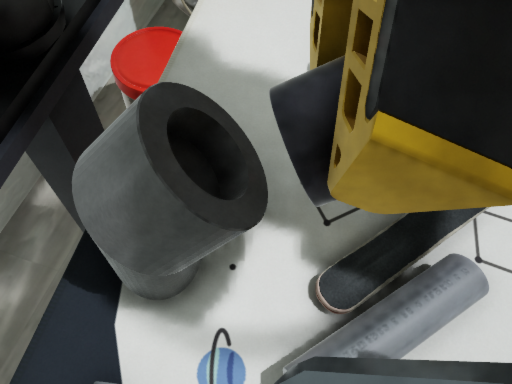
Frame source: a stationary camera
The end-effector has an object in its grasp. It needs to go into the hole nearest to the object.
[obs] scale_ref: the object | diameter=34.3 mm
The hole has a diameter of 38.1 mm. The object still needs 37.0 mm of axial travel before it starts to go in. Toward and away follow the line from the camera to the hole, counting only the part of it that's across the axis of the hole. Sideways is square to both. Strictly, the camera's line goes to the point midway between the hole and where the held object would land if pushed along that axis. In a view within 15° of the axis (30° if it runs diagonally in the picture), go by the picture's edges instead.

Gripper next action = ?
Tilt the object's rear end 14 deg up in the image and 17 deg closer to the camera, pivoting on its leading end. Move the object 14.0 mm up in the image and 22.9 mm farther from the camera. Then guide it straight in.
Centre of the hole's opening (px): (210, 152)
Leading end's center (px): (293, 148)
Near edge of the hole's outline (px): (183, 170)
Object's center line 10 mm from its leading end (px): (328, 134)
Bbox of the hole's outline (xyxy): [166, 107, 248, 200]
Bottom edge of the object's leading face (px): (317, 205)
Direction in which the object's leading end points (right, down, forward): [-0.91, 0.35, 0.22]
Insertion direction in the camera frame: [-0.72, 0.47, 0.51]
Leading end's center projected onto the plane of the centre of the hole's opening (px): (203, 209)
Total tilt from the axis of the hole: 22 deg
